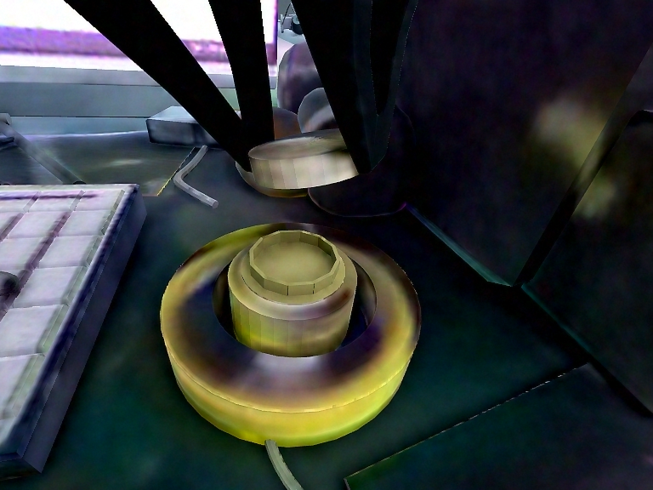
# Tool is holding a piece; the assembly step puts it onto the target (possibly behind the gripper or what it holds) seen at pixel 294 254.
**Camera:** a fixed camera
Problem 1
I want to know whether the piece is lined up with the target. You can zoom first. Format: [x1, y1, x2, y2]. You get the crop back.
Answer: [170, 90, 410, 330]
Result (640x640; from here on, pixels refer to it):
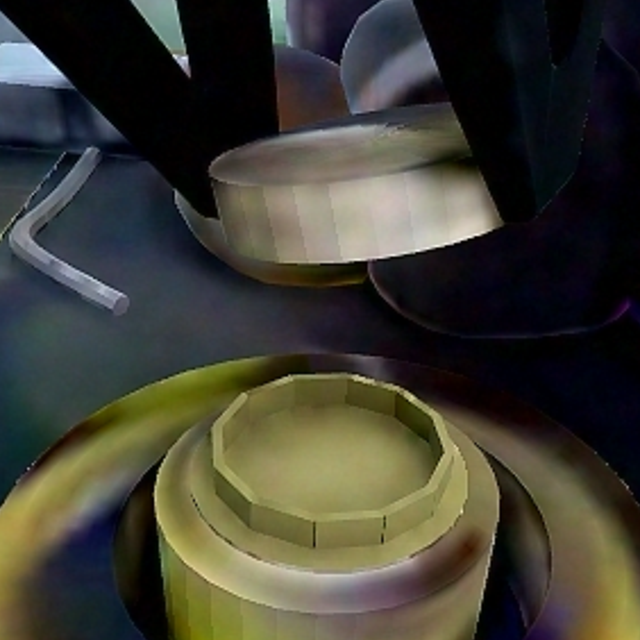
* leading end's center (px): (384, 207)
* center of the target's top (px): (333, 438)
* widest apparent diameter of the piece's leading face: 324 px
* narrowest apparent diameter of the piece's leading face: 86 px
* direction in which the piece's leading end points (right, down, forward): [0.14, 0.87, 0.47]
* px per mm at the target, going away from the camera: 4.3
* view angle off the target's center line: 52°
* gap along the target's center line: 32.9 mm
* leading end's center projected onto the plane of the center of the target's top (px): (367, 419)
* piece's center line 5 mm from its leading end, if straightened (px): (387, 168)

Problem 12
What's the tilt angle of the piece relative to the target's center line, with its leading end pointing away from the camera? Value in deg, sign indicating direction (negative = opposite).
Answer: -8

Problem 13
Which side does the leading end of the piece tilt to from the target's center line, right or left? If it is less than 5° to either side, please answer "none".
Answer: right

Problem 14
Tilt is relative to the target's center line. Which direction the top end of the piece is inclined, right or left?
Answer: It is inclined to the left.

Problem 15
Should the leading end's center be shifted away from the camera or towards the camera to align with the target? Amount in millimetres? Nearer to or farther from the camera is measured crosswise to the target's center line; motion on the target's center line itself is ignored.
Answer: towards, 5.2 mm

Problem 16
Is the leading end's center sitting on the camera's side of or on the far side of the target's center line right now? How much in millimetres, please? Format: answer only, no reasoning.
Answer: far side, 5.2 mm
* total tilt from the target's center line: 15°
